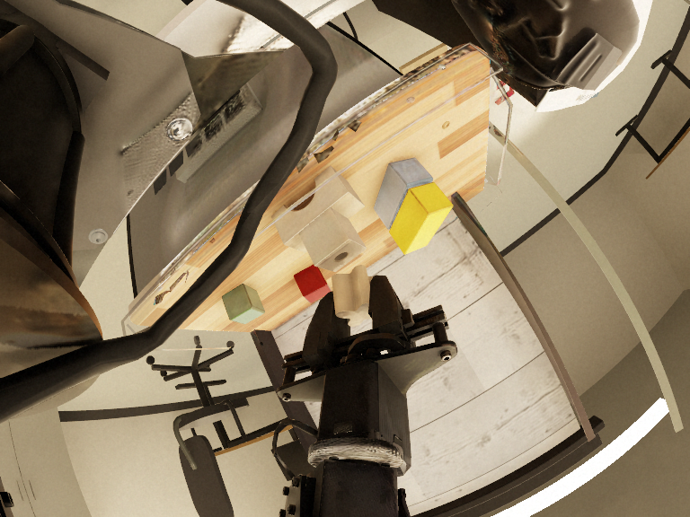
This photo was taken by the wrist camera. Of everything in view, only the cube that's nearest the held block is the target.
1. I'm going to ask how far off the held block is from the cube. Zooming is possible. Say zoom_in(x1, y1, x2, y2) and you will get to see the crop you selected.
zoom_in(280, 230, 410, 360)
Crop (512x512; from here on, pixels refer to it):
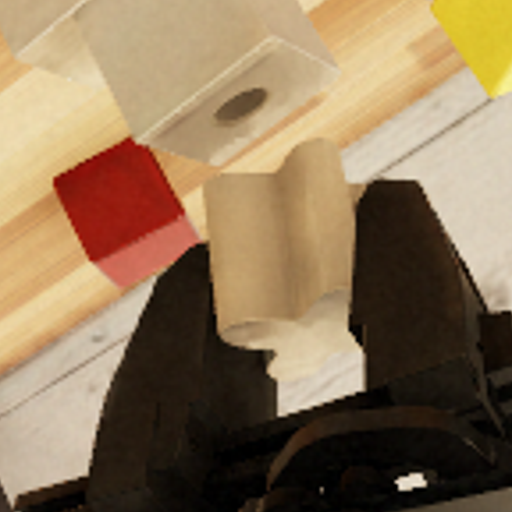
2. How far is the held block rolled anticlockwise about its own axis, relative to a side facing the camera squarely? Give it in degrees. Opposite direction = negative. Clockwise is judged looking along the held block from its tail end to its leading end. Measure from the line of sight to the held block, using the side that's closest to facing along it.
21
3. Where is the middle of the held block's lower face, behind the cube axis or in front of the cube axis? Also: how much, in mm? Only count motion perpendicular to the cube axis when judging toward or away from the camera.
0.0 mm
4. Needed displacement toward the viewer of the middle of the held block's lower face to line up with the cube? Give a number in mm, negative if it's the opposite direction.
0.0
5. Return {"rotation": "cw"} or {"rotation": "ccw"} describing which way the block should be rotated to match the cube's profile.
{"rotation": "ccw"}
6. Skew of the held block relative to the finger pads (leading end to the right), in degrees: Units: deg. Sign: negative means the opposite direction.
0
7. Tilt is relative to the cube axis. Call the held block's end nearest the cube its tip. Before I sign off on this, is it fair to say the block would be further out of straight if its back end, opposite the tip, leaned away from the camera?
No
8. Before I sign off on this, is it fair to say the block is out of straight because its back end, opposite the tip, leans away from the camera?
No
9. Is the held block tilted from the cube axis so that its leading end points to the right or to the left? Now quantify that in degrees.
Right, 17 deg
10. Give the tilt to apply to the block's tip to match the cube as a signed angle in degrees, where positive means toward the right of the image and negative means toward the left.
-17°
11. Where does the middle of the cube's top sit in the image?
(244, 108)
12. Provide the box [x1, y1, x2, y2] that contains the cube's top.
[133, 36, 346, 169]
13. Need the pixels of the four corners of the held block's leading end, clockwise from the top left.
(194, 182), (326, 129), (384, 200), (262, 246)
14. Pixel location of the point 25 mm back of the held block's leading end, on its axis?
(313, 321)
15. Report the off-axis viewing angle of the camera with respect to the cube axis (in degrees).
66 deg
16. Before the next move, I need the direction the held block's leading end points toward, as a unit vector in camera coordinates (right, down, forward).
[-0.12, -0.78, 0.62]
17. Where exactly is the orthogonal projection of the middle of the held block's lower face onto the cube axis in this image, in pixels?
(292, 191)
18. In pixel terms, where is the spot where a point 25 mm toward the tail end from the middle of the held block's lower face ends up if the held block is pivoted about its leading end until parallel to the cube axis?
(365, 318)
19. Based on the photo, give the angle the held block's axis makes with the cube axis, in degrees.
24 deg
